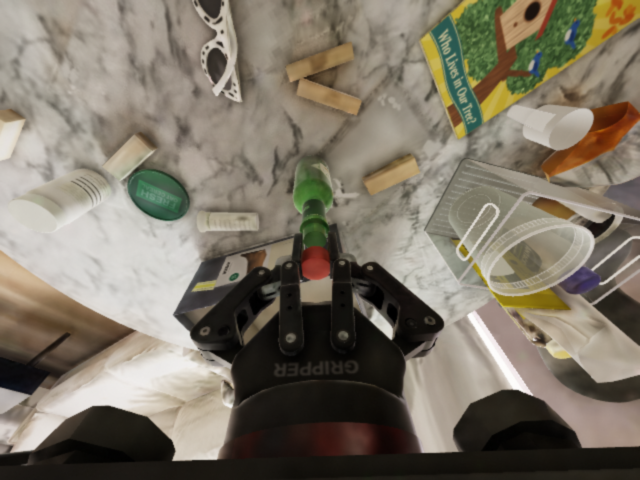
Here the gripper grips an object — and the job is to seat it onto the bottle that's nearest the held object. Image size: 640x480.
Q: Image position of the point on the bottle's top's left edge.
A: (303, 241)
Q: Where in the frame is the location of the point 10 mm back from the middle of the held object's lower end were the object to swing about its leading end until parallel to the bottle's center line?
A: (316, 266)
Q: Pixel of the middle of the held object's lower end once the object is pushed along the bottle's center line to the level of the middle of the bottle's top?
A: (315, 241)
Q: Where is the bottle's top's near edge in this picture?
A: (314, 231)
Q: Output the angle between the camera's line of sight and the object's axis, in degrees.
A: 38°
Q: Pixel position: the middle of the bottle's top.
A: (314, 240)
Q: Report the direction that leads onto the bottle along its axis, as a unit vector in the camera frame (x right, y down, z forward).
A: [-0.03, -0.60, 0.80]
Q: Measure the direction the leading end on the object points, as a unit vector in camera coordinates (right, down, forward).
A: [-0.03, -0.55, 0.83]
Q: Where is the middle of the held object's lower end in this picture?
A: (315, 257)
